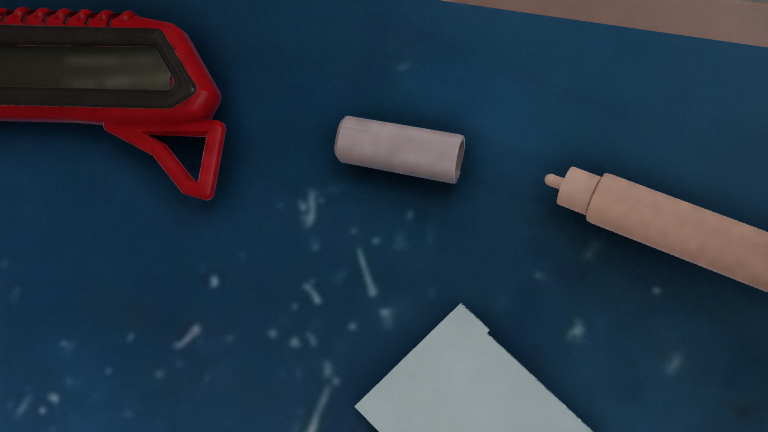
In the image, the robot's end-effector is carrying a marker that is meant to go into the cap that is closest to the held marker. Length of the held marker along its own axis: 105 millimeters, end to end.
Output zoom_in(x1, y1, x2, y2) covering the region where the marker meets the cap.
zoom_in(370, 0, 720, 350)
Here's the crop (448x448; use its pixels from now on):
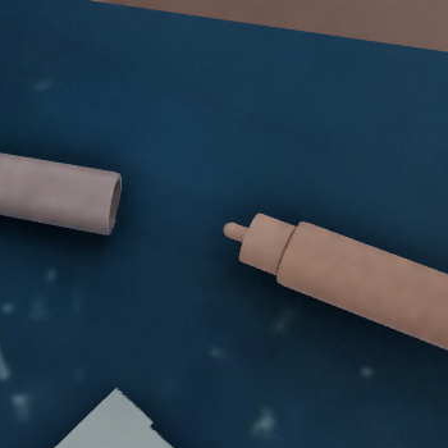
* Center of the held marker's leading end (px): [224, 227]
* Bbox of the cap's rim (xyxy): [108, 178, 120, 230]
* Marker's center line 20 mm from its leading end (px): [334, 269]
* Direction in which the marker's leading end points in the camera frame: [-0.85, -0.37, 0.37]

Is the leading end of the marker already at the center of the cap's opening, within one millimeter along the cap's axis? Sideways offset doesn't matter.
No
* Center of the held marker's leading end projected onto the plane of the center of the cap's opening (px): [112, 207]

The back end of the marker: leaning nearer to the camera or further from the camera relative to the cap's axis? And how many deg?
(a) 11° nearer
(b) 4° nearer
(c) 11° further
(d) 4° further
a

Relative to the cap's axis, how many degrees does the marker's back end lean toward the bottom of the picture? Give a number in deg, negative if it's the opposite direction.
11

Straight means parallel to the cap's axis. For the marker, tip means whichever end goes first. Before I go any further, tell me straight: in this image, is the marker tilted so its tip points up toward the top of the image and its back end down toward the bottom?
Yes
